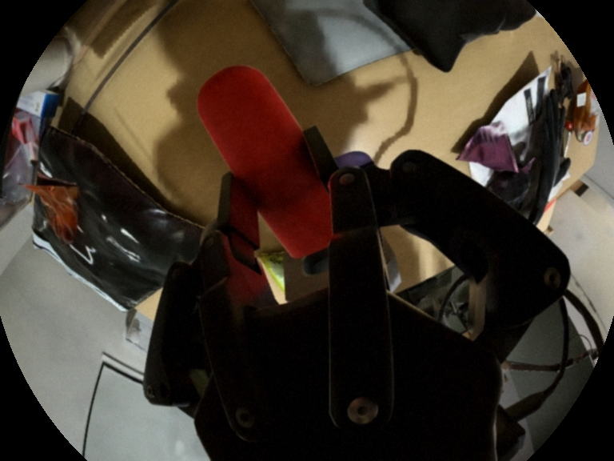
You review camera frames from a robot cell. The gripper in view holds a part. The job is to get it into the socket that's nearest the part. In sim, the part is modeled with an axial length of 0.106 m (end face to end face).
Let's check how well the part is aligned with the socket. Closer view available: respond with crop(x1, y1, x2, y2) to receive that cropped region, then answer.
crop(90, 0, 470, 380)
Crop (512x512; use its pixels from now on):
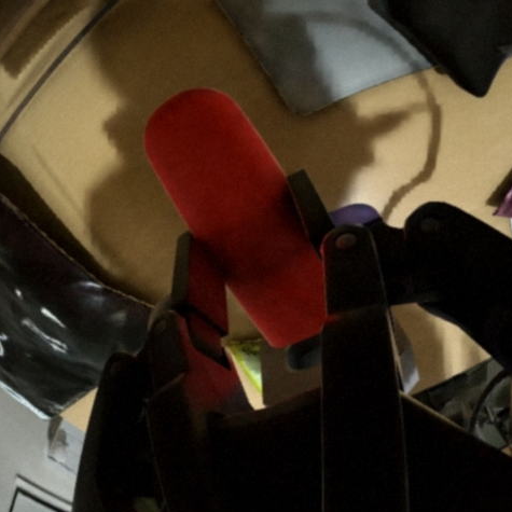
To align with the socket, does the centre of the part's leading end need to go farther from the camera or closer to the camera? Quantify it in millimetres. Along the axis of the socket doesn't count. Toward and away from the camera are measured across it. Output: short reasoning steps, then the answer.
Leading end at (310, 321), socket at (325, 343)
Gap along the axis ≈ 31.0 mm
Pushed straight in, it lands at (333, 361)
Its miss has a component of 19.9 px closer to the camera
Scale that way ≈ 1.32 px/mm
Offset = 19.9 / 1.32 = 15.1 mm
So: 15.1 mm farther
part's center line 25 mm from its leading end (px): (285, 280)
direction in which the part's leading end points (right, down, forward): [0.44, 0.68, 0.58]
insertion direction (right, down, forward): [0.43, 0.70, 0.58]
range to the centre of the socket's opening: 16.6 cm
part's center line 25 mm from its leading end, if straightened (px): (286, 280)
